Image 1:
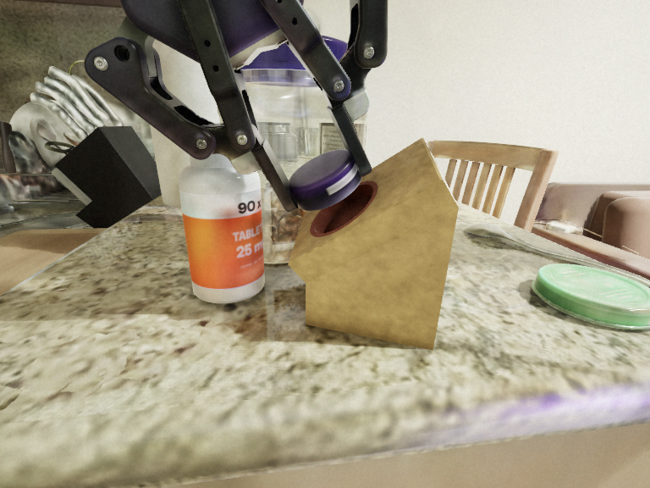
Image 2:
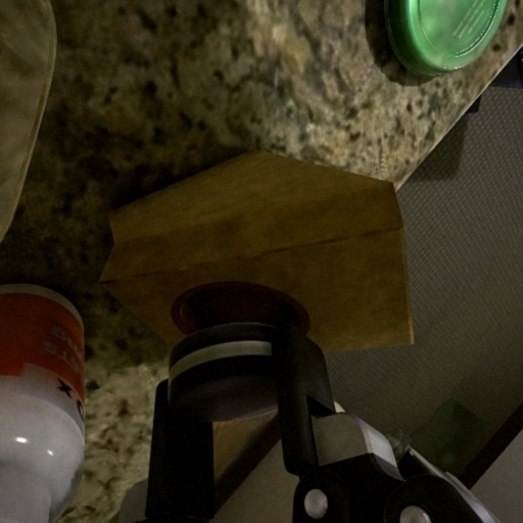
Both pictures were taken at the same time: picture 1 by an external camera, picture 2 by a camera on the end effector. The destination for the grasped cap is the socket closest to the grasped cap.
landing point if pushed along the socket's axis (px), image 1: (342, 206)

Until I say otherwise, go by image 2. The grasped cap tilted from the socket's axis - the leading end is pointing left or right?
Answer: left

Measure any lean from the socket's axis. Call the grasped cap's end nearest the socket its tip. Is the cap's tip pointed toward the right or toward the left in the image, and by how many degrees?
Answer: Toward the left, 11.7°
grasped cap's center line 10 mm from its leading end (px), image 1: (321, 175)
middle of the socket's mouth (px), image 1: (342, 208)
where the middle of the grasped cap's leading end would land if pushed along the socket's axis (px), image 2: (237, 319)
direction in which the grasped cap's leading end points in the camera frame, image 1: [0.43, 0.73, 0.53]
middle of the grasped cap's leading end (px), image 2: (233, 354)
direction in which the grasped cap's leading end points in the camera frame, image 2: [-0.14, -0.76, 0.63]
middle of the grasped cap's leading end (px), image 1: (329, 189)
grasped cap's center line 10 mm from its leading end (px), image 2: (236, 384)
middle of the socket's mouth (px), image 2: (240, 322)

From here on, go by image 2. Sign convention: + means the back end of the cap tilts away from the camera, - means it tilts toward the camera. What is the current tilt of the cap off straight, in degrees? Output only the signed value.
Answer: -1.7
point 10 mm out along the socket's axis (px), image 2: (237, 348)
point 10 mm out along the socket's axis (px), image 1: (332, 195)

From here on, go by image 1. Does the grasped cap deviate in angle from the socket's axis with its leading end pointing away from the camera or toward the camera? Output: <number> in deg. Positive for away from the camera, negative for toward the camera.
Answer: 7.3

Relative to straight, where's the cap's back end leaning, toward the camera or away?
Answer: It's leaning toward the camera.
